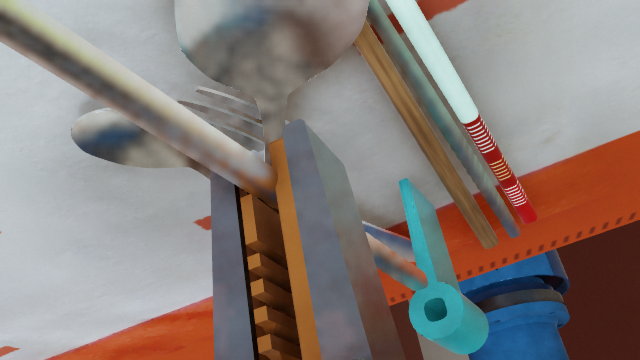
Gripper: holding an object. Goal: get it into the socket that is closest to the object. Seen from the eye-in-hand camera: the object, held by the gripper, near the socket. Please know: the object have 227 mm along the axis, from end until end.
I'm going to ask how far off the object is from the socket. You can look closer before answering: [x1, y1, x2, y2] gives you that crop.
[370, 220, 480, 330]
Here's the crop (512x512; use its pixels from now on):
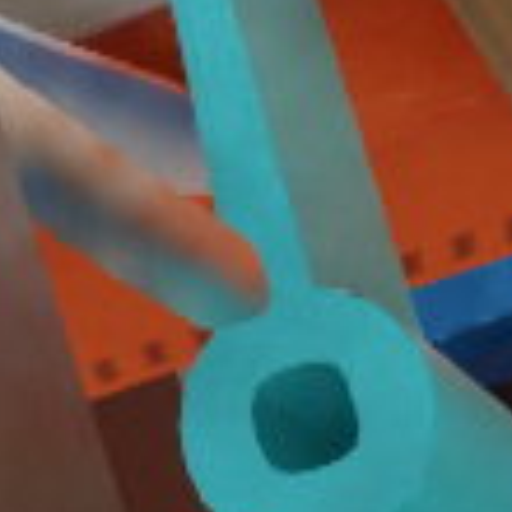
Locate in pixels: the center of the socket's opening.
(305, 417)
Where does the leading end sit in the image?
(228, 286)
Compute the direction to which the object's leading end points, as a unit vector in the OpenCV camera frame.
[0.39, 0.31, 0.87]
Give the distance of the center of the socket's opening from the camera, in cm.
19.8 cm
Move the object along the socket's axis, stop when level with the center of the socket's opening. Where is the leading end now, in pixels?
(341, 369)
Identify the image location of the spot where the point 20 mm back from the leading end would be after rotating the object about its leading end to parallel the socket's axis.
(102, 194)
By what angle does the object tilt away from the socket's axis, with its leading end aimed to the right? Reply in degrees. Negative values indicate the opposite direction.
-5.7
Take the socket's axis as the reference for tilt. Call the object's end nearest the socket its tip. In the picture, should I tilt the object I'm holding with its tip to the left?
No
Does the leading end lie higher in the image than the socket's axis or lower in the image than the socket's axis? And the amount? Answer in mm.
3.0 mm higher
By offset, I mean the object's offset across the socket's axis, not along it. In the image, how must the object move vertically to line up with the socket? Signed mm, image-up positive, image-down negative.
-3.0 mm
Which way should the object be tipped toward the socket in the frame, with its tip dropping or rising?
dropping
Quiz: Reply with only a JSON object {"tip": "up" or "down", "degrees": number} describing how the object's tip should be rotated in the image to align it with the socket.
{"tip": "down", "degrees": 6.5}
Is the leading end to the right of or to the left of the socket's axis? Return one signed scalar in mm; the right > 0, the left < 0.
2.9
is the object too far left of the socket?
no
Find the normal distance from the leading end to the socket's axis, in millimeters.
4.1
